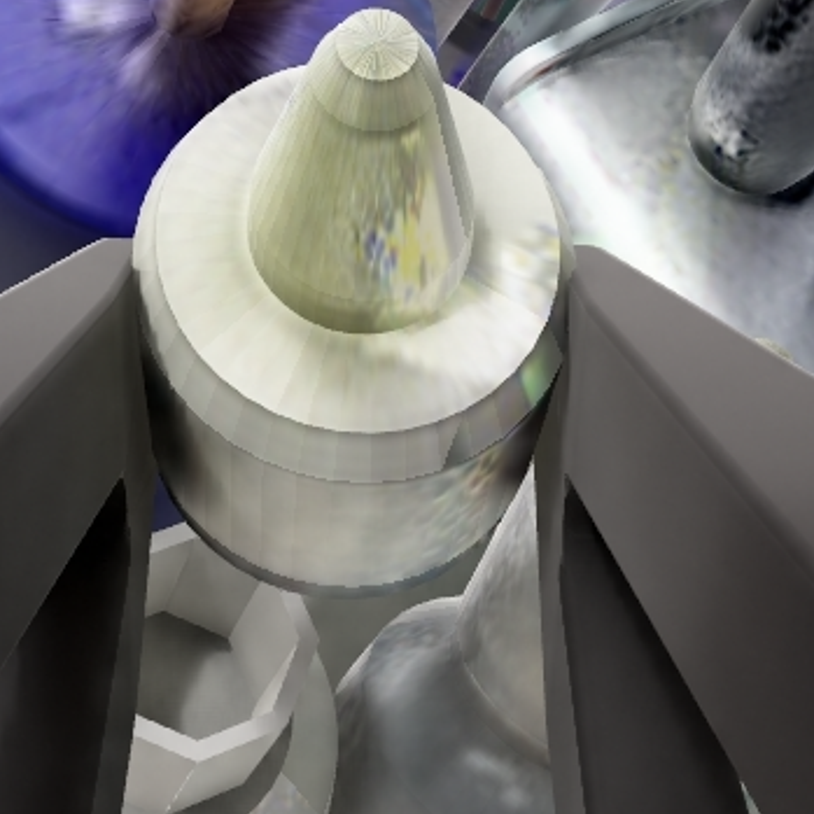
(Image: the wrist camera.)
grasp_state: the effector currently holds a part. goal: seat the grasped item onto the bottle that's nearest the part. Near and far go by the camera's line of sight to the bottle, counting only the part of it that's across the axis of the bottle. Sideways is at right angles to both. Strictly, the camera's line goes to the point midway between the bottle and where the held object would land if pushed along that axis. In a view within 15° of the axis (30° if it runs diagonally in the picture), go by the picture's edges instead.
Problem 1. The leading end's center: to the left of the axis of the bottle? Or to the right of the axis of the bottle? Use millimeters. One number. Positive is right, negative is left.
1.3

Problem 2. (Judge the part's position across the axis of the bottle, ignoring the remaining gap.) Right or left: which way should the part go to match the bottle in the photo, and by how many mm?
Left, 1.3 mm

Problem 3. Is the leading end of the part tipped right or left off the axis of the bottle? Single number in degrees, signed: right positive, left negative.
10

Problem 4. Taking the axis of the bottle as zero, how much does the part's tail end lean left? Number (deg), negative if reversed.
10

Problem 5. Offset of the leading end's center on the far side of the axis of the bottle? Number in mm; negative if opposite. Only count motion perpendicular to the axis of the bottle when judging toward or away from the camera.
3.3

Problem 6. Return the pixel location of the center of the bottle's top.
(196, 637)

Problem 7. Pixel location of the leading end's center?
(338, 414)

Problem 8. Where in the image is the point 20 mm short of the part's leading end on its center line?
(347, 252)

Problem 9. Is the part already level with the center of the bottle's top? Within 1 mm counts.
no

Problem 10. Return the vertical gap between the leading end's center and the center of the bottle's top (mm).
36.9

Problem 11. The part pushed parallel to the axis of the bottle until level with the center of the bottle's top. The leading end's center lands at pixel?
(232, 608)
